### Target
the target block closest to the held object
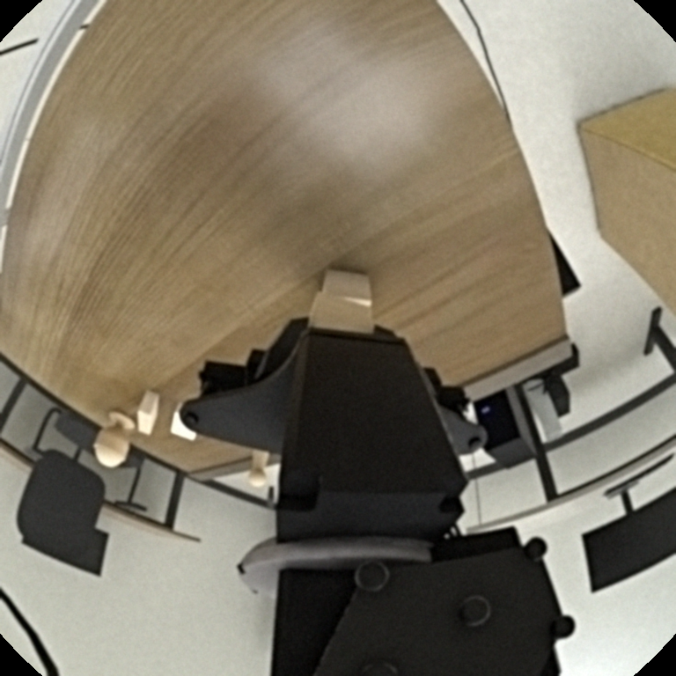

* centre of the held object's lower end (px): [336, 318]
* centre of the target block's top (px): [344, 315]
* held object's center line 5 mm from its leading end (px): [335, 324]
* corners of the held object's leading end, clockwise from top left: [318, 290], [371, 305], [351, 342], [303, 330]
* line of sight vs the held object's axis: 40°
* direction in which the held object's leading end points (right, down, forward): [0.02, -0.69, 0.72]
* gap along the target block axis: 0.022 m
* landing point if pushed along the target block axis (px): [336, 293]
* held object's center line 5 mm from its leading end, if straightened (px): [336, 325]
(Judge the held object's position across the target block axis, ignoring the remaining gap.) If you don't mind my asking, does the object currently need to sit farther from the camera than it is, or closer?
farther
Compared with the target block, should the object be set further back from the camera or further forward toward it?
Further back
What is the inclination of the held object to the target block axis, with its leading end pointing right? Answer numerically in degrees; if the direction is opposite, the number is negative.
1
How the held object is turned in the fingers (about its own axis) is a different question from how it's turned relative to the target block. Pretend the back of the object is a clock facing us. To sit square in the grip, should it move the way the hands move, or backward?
It should move backward, 11°.
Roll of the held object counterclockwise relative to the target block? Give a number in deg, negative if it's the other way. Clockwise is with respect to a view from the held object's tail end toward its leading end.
-9
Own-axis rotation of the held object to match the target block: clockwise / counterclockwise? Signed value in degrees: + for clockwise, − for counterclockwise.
-9
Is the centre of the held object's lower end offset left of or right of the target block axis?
left
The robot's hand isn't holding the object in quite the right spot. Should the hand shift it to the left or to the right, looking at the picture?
It should shift it to the right.
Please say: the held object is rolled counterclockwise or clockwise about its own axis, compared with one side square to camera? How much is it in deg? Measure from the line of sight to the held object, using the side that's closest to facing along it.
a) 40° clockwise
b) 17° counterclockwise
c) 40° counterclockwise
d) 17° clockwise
d
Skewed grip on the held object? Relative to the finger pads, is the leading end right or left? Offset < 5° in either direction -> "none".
none
